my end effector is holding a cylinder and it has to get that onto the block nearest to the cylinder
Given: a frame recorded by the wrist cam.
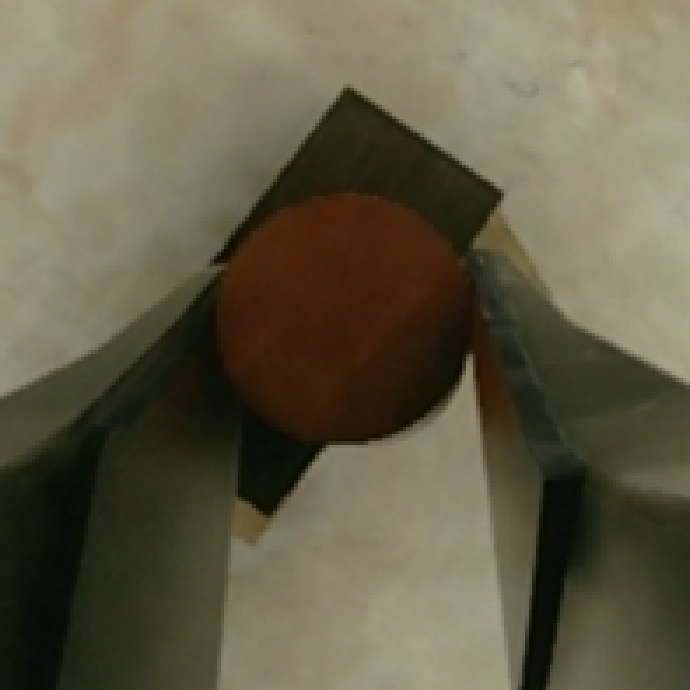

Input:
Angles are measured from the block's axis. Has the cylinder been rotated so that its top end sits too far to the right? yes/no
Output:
no

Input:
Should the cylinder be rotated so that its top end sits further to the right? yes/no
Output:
yes

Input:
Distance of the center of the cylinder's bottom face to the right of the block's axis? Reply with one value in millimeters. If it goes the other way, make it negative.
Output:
+7.4

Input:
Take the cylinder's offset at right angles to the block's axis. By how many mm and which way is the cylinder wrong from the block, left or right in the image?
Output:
7.4 mm right

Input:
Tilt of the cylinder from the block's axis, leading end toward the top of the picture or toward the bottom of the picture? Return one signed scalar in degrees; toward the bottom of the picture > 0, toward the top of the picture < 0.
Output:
+6

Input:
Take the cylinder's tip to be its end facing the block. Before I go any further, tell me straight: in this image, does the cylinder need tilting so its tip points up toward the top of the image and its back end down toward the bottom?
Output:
Yes

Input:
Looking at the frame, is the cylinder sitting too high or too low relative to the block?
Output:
Too low

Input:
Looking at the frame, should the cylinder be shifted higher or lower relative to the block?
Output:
Higher

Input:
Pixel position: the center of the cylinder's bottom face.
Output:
[362, 345]

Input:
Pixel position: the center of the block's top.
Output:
[309, 298]

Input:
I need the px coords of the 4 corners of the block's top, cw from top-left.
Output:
[347, 81], [510, 192], [268, 521], [101, 395]

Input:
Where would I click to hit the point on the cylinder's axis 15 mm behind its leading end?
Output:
[353, 332]

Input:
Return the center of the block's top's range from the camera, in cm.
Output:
15.0 cm

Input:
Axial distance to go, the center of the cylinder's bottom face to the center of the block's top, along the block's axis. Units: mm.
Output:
Hard to tell from nearly end-on: about 0 to 16 mm. A look from the side would help.

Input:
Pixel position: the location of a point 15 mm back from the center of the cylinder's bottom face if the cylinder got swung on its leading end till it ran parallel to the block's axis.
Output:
[368, 344]

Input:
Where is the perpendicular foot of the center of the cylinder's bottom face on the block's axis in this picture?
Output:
[309, 297]

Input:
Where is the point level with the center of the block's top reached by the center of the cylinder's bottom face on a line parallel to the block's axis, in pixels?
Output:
[361, 345]

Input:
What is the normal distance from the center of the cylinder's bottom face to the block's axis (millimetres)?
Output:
10.2 mm
